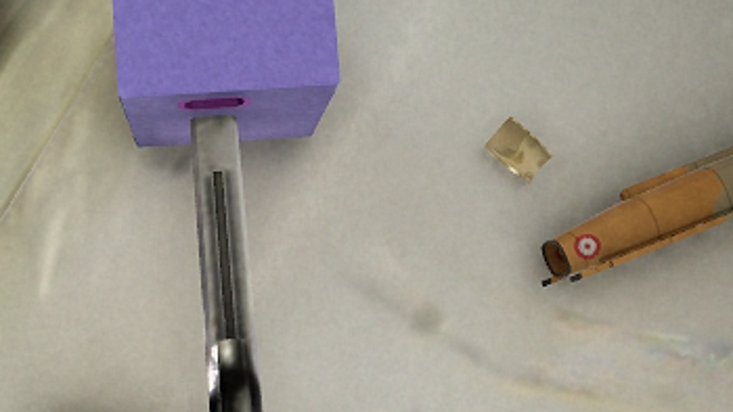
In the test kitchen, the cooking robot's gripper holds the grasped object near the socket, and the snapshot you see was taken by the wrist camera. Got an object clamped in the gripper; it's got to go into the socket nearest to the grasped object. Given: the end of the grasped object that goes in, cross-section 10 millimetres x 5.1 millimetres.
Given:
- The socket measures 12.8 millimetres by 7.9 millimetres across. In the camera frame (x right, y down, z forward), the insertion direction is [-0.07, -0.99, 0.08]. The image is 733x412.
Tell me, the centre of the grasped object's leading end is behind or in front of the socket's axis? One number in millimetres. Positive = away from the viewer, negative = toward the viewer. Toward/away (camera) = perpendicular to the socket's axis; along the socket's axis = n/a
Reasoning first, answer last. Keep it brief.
Leading end at [213, 121], socket at [214, 103]
Gap along the axis ≈ 4.4 mm
Pushed straight in, it lands at [211, 101]
Its miss has a component of 2.3 px toward the viewer
Scale that way ≈ 1.14 px/mm
Offset = 2.3 / 1.14 = 2.0 mm
Final answer: -2.0
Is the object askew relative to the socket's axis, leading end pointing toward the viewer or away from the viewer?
away
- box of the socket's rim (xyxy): [184, 97, 244, 109]
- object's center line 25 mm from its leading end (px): [221, 228]
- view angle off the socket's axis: 76°
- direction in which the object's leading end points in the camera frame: [-0.08, -0.93, 0.36]
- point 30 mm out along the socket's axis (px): [224, 241]
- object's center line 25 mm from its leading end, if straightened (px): [221, 237]
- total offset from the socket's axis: 2.1 mm
